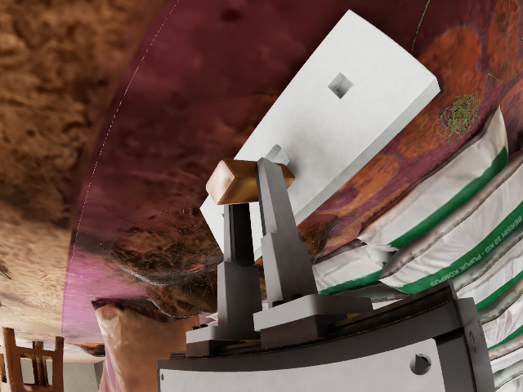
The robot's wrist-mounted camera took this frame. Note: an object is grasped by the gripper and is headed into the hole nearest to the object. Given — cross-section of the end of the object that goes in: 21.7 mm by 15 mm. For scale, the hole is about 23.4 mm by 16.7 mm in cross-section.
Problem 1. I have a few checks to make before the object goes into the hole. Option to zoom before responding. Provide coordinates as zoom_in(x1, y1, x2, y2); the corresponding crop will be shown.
zoom_in(180, 100, 350, 270)
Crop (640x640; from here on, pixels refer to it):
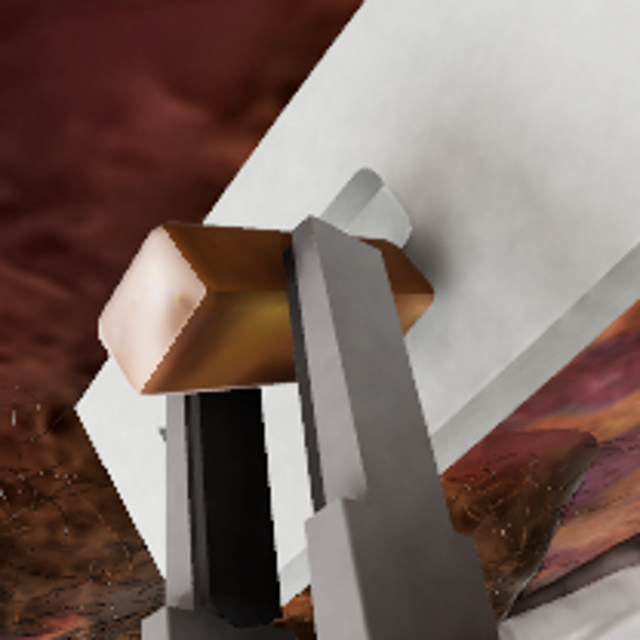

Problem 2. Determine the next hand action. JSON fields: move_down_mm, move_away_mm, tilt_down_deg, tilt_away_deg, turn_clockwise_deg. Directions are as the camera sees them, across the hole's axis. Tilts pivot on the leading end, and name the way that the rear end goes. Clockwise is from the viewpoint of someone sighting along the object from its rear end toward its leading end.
{"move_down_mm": -12.8, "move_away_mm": 8.0, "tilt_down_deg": 4, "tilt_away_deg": 2, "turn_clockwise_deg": 6}

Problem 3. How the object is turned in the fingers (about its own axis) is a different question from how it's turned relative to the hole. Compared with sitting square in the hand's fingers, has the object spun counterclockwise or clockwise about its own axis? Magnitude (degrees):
12.8 deg counterclockwise

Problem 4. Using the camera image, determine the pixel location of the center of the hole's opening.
[353, 237]

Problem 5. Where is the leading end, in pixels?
[385, 308]

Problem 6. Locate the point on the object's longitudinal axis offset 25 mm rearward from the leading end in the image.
[287, 309]

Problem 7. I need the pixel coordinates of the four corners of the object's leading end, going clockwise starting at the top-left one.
[396, 238], [444, 294], [374, 378], [330, 321]

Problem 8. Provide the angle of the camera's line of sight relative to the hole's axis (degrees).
40.1

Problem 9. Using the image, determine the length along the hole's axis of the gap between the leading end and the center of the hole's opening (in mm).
2

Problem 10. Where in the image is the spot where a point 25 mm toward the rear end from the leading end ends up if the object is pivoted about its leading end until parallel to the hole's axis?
[283, 320]

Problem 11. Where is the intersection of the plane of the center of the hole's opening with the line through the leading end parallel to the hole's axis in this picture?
[393, 307]
